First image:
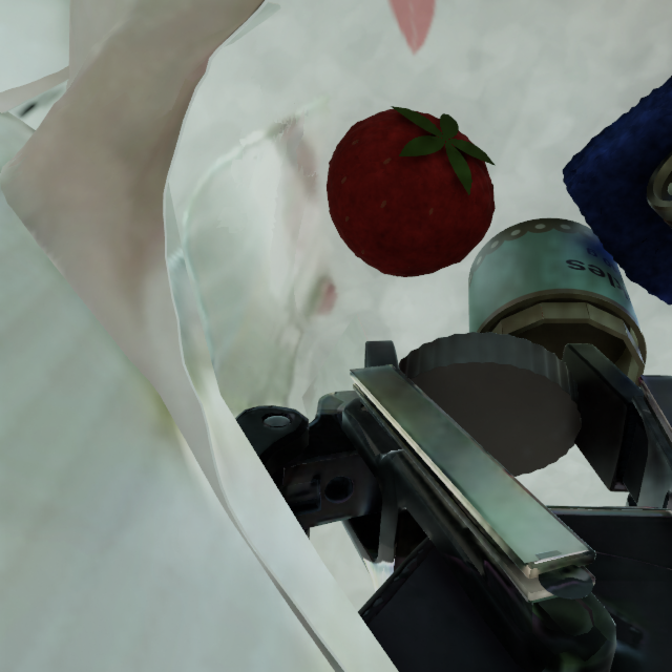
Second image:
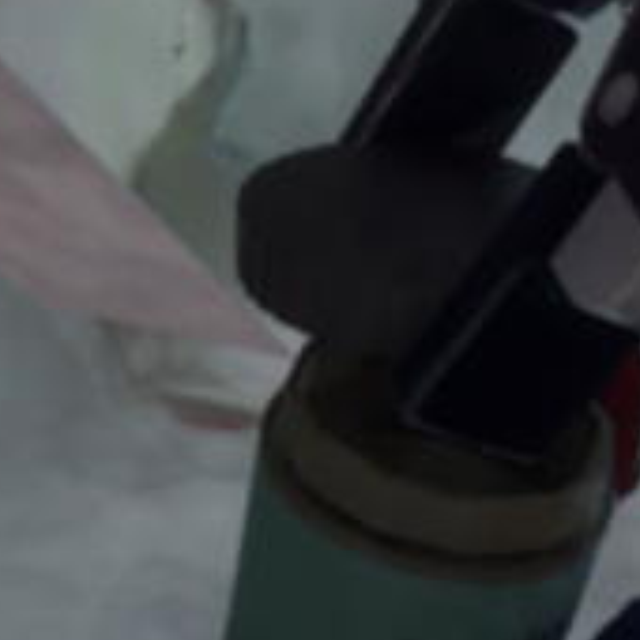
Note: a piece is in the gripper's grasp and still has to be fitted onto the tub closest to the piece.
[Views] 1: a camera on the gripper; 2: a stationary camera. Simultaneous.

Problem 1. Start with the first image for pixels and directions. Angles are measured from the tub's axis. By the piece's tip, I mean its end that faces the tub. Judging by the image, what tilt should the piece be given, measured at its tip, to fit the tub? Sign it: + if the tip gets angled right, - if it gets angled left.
-1.7°
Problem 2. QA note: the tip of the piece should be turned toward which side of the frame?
Left
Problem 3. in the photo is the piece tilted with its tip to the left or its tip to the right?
right
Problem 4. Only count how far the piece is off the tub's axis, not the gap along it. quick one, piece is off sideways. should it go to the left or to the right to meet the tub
to the right
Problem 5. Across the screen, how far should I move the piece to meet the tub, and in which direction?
20.5 mm to the right
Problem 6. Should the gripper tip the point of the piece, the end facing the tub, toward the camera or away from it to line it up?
Away from it
